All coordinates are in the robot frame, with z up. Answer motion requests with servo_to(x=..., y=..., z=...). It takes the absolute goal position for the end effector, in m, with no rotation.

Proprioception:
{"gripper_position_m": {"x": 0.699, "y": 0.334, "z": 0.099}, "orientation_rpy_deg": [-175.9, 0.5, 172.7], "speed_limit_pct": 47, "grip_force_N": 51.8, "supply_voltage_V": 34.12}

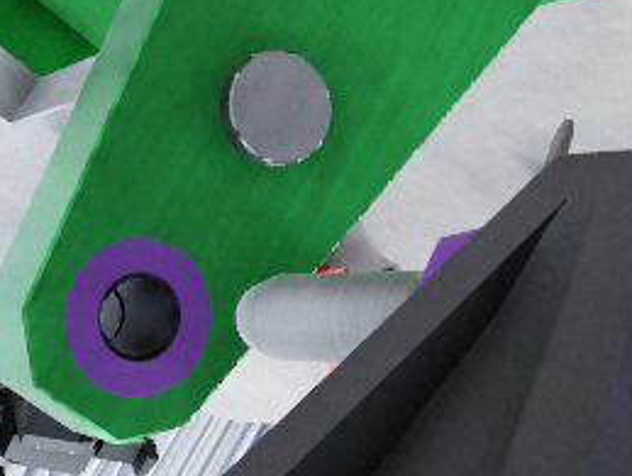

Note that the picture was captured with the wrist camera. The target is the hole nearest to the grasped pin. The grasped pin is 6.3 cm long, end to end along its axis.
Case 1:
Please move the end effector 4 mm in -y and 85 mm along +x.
servo_to(x=0.784, y=0.330, z=0.099)
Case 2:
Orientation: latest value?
[-175.9, 0.5, 172.7]
